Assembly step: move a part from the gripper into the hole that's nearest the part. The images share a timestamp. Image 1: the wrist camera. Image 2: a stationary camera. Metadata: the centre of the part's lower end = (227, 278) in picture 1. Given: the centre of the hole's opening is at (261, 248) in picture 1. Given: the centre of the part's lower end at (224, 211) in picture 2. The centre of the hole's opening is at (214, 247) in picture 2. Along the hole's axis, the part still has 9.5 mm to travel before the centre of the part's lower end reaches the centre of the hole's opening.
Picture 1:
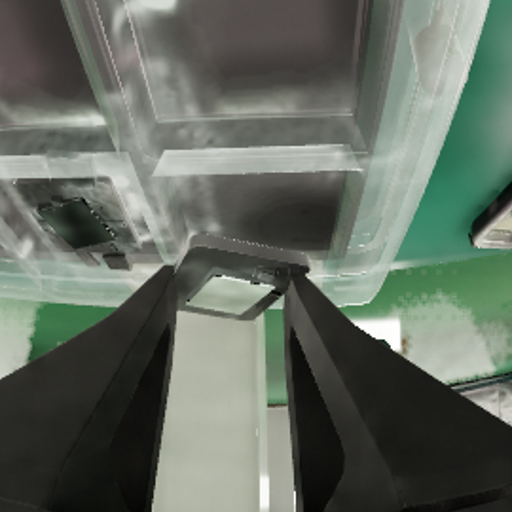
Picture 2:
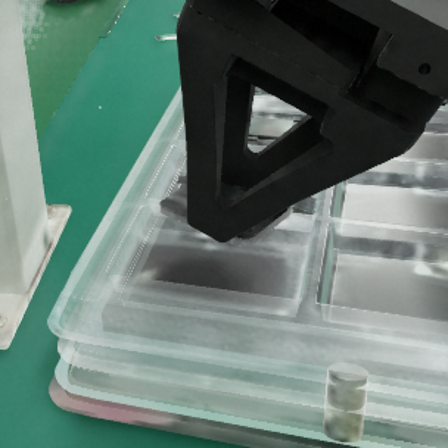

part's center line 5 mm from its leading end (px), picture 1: (227, 296)
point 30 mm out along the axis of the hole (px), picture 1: (263, 357)
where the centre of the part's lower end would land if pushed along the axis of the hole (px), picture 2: (224, 234)
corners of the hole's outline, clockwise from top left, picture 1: (153, 177), (365, 170), (332, 292), (194, 295)
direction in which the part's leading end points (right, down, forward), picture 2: [0.05, 0.79, 0.61]
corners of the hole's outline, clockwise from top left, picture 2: (144, 204), (316, 223), (301, 300), (107, 273)
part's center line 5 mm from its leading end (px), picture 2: (225, 199)
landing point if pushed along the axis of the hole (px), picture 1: (228, 246)
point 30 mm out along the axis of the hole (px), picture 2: (216, 171)
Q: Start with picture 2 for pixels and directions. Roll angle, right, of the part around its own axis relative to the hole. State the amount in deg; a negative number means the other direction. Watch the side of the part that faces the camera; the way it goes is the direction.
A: -24
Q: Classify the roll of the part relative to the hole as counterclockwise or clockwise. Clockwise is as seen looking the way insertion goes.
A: clockwise
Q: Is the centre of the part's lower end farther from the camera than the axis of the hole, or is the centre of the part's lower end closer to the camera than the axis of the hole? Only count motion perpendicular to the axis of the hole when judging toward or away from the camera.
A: farther
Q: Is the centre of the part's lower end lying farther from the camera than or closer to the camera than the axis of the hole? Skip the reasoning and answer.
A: farther
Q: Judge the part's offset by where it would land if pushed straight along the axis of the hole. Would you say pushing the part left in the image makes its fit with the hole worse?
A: No
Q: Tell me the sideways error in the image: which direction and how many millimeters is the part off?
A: Right, 3.1 mm
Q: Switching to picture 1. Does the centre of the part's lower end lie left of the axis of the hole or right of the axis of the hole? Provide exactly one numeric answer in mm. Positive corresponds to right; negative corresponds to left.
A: -8.8
